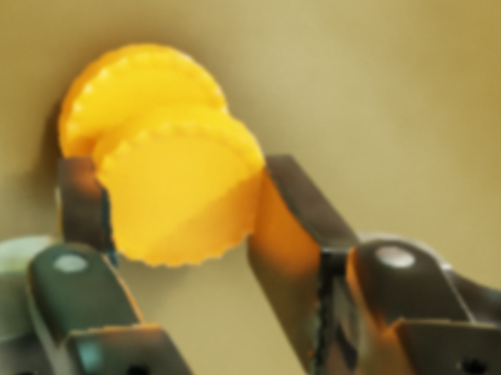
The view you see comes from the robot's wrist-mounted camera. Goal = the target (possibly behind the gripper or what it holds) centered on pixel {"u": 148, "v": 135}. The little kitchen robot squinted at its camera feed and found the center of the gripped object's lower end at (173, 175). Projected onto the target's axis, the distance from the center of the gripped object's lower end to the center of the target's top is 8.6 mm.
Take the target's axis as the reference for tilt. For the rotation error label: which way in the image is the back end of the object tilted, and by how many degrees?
Left, 9°

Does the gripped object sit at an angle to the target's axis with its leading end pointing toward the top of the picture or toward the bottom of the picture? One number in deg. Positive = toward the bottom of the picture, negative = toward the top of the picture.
-15

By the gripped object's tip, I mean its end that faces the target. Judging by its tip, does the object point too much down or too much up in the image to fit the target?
up

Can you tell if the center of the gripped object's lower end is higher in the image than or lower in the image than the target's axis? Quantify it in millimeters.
4.8 mm lower

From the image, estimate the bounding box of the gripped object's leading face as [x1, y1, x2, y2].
[85, 102, 262, 242]

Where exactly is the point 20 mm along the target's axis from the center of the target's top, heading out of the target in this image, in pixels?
(184, 176)

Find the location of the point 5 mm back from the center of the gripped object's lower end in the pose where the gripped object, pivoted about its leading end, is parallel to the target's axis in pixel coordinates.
(182, 186)

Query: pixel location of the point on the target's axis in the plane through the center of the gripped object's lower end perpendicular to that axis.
(163, 151)
